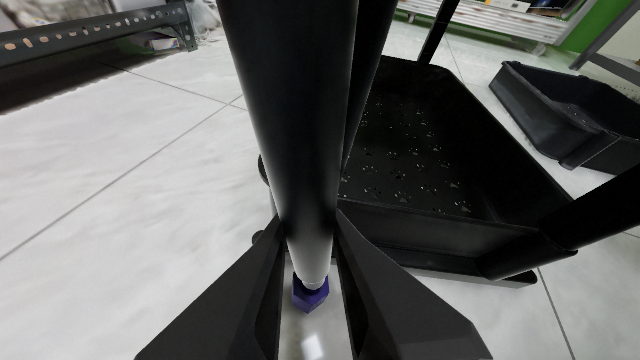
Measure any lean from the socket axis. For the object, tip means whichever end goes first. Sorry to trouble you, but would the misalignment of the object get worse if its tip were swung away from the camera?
Yes
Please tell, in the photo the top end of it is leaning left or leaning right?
left
